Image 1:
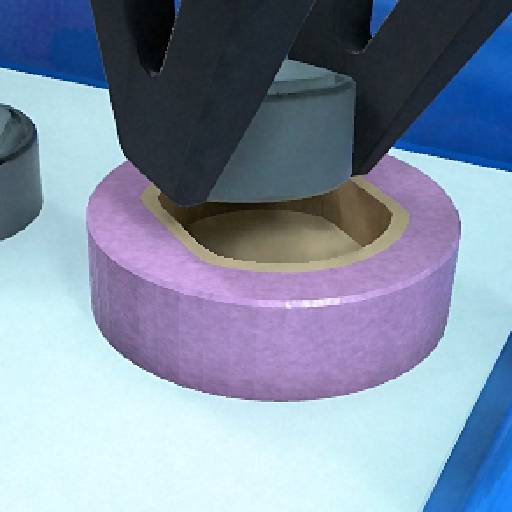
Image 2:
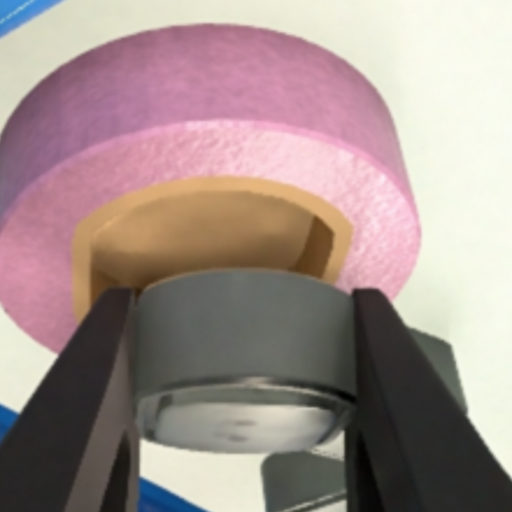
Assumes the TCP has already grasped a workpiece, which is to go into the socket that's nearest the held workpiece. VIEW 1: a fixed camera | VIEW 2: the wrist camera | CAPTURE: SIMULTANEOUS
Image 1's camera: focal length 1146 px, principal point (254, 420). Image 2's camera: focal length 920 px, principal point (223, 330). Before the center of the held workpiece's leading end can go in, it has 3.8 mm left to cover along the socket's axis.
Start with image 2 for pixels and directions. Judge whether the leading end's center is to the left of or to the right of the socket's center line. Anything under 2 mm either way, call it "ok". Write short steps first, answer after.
Leading end at (242, 314), socket at (208, 278)
Gap along the axis ≈ 3.8 mm
Pushed straight in, it lands at (238, 287)
Its miss has a component of 29.3 px to the right
Scale that way ≈ 8.63 px/mm
Offset = 29.3 / 8.63 = 3.4 mm
Answer: right
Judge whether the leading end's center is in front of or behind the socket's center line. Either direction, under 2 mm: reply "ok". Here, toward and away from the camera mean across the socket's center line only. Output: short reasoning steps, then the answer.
Image 2: leading end at (242, 314), socket at (208, 278)
Image 1: leading end at (242, 178), socket at (274, 205)
Let g be the gap along the axis, d the offset away from image 2's camera, and s the offset to the right in image 2
s ≈ 3.4 mm
In image 2 it looks 4.6 mm out along the axis: 0.82 g + 0.57 d - 0.01 s = 4.6
In image 1 it looks -4.3 mm across the axis (right is positive): -0.66 d - 0.75 s = -4.3
Solving: g = 3.8 mm, d = 2.7 mm
Answer: behind
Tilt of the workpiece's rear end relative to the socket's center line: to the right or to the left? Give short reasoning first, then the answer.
Leading end at (242, 314)
10 mm back along its center line: (242, 398)
If it were straight, that would be at (251, 391)
The difference has a component of 10.0 px to the left
At about 9.09 px/mm, that's 10.0 / 9.09 = 1.1 mm
Its rear end leans asin(1.1 / 10) = 6° that way, so its leading end points to the right
Answer: left
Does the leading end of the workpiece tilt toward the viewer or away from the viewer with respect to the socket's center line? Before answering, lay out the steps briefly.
If it were straight, the workpiece would be seen about 57° from end-on
It's seen about 67° from end-on
Its rear end leans 67 - 57 = 10° away from the viewer, so its leading end points toward the viewer
Answer: toward
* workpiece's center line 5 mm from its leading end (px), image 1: (242, 139)
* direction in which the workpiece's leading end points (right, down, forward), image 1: [-0.01, 0.90, 0.43]
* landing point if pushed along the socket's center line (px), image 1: (241, 205)
